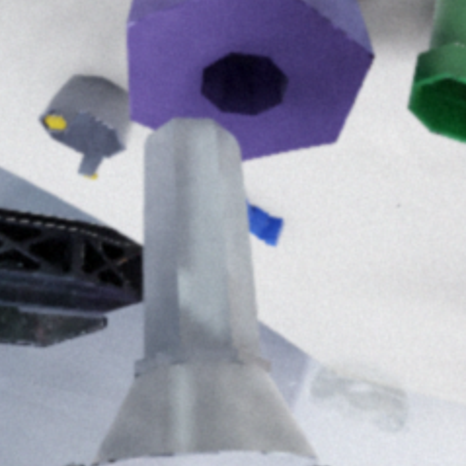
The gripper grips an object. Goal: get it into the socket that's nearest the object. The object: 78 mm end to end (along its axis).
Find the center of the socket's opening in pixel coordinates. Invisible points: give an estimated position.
(244, 85)
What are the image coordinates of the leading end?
(190, 146)
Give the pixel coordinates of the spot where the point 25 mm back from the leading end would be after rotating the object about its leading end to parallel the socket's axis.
(184, 227)
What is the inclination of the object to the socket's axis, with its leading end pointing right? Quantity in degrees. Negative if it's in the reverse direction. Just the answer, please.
-5
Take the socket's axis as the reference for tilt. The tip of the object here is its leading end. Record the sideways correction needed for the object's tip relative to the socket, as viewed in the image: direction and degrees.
Right, 5°
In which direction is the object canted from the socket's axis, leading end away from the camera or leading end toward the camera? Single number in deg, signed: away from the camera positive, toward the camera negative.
-1
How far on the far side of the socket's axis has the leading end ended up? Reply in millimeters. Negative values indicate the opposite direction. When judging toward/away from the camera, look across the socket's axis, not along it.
-2.5
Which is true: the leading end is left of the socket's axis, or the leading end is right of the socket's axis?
left
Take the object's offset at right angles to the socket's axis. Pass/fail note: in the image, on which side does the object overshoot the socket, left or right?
Left
